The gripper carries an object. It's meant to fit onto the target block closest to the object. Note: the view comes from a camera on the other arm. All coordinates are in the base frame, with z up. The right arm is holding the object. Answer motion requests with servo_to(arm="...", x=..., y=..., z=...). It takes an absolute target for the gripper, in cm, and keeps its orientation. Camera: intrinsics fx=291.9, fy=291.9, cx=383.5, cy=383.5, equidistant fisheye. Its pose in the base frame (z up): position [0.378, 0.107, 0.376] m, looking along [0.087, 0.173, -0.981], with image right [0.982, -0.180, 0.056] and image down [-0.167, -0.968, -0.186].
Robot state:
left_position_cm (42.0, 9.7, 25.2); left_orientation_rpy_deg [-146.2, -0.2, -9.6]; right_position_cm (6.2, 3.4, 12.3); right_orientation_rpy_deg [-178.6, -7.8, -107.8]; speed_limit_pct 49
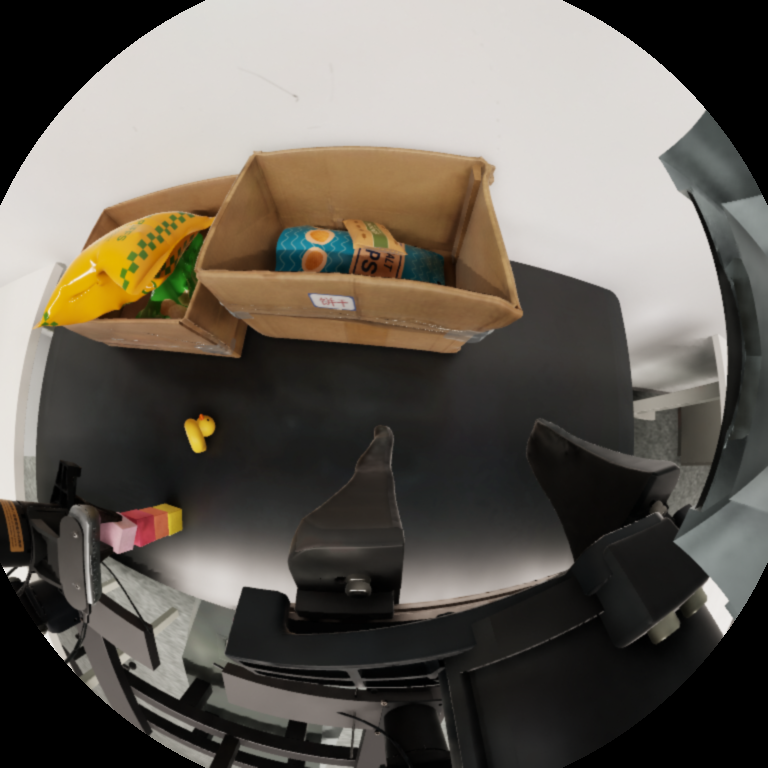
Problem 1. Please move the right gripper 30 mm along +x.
servo_to(arm="right", x=9.2, y=3.4, z=12.3)
